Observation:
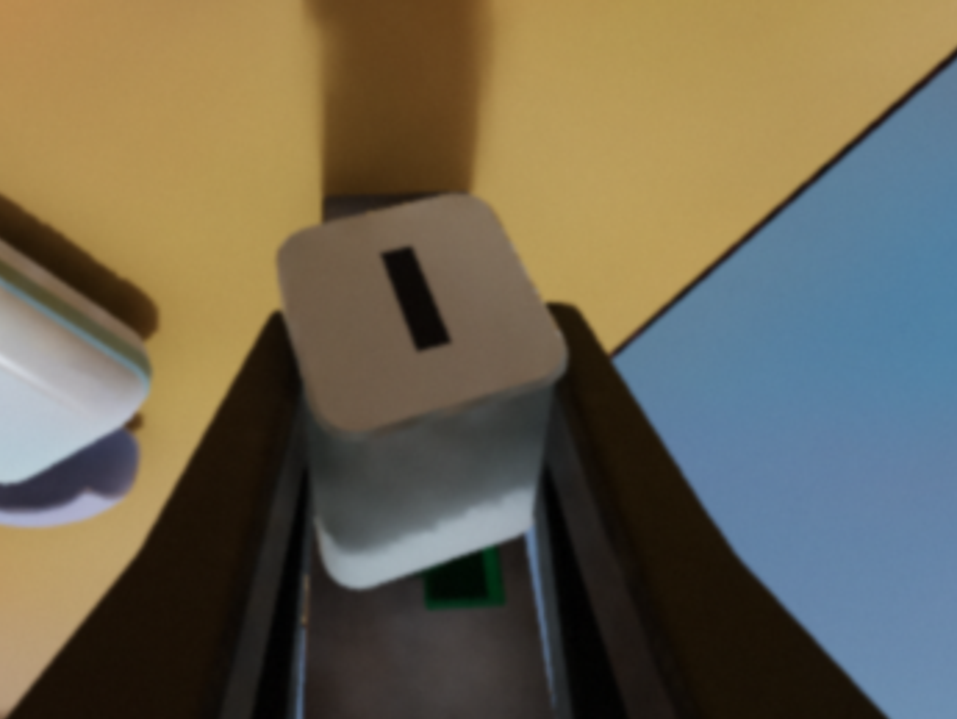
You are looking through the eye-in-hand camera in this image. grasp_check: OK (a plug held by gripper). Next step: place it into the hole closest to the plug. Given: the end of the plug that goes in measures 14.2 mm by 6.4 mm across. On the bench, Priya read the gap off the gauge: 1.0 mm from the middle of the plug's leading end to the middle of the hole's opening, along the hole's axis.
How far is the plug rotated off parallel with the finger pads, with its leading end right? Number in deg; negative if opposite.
-1

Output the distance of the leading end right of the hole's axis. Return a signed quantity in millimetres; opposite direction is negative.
-7

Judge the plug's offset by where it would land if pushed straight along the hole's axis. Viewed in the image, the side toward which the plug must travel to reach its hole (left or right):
Right

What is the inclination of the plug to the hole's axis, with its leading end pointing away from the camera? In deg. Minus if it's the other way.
1

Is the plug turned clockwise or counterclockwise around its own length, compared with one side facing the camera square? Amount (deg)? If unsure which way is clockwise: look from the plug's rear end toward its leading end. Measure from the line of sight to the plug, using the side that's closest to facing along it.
20° counterclockwise

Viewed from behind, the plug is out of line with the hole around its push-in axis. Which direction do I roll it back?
Clockwise

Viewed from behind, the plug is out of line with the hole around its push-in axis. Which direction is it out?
Counterclockwise

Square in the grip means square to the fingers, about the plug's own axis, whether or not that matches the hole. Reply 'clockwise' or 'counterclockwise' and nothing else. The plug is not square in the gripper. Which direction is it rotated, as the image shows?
counterclockwise

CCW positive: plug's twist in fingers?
+17°

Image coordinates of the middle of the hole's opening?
(457, 526)

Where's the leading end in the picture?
(407, 519)

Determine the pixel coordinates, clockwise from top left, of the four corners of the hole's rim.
(419, 462), (482, 460), (501, 598), (428, 601)

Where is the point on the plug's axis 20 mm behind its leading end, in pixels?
(409, 430)

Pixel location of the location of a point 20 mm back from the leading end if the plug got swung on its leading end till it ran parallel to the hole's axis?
(408, 428)

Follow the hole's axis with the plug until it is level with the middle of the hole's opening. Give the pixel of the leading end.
(406, 523)
